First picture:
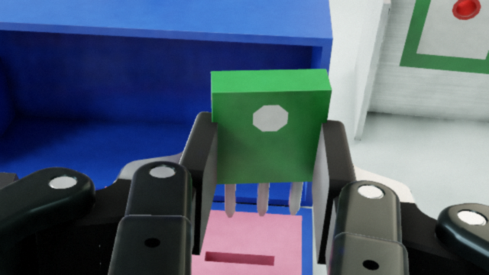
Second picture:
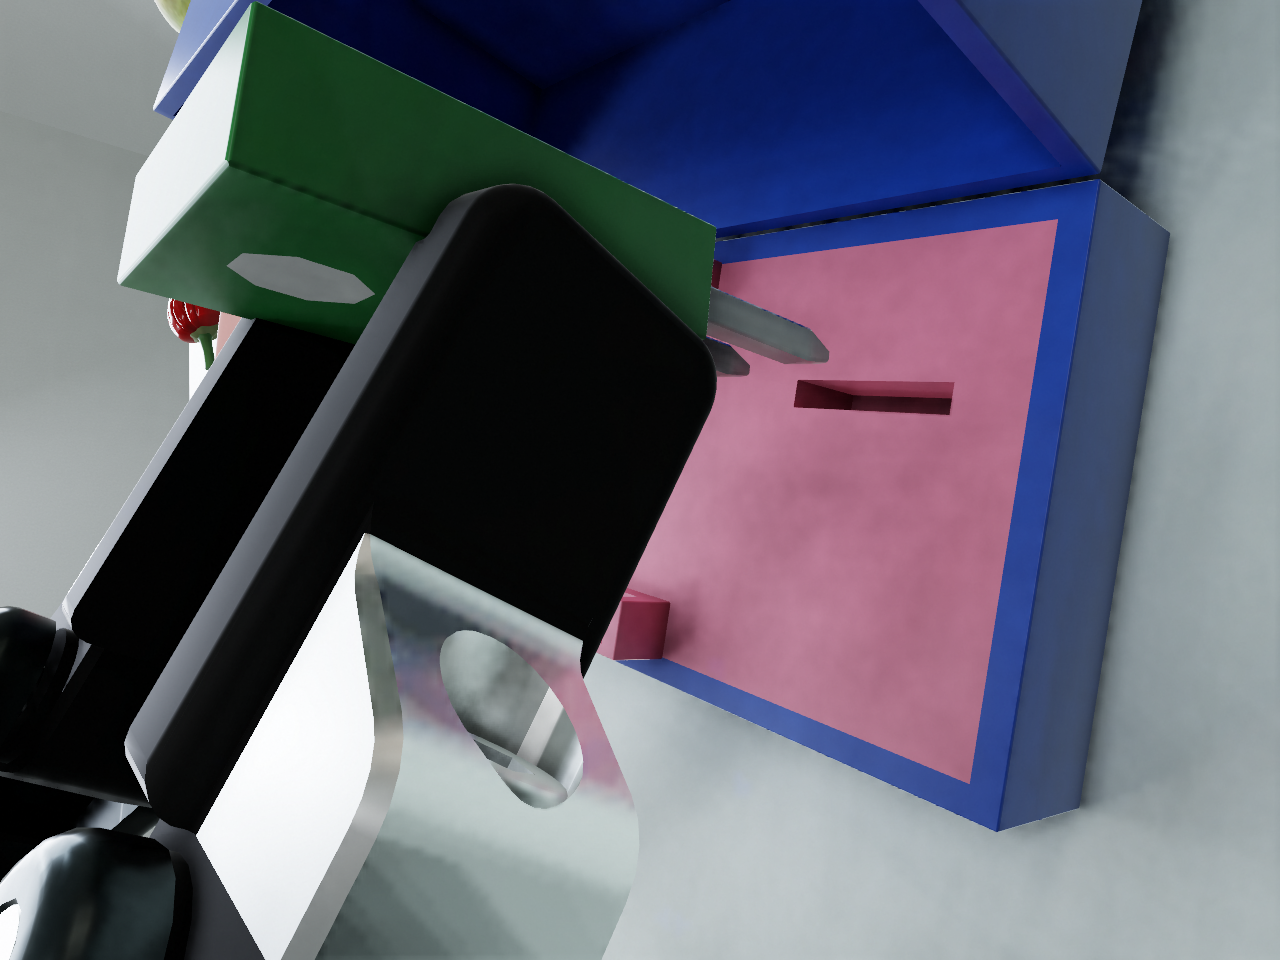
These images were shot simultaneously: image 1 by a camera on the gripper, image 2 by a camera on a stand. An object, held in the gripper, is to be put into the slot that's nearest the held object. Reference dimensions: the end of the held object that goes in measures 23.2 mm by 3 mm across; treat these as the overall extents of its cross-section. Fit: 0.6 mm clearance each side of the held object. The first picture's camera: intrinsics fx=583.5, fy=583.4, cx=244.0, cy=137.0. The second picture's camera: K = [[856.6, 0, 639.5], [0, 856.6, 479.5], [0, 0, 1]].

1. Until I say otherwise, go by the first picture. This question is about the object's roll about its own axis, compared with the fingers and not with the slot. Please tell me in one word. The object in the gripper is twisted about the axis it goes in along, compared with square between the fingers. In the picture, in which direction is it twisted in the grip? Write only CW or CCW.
CCW
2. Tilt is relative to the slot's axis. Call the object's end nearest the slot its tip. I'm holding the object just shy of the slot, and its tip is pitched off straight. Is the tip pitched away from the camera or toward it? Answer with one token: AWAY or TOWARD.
TOWARD
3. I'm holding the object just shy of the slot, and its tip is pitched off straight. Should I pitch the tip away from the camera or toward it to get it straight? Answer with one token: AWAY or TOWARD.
AWAY
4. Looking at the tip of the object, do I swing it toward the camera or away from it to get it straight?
Away
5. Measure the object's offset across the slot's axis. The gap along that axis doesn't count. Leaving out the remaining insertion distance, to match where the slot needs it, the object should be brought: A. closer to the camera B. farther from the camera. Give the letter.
B
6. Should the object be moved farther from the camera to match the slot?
Yes
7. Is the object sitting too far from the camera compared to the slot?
No
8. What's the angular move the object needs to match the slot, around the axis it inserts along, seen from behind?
8 degrees clockwise
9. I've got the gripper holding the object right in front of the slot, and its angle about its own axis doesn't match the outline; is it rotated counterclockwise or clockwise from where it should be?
It's rotated 8° counterclockwise from where it should be.
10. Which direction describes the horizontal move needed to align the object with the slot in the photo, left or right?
Left
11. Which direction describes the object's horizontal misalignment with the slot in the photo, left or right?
Right
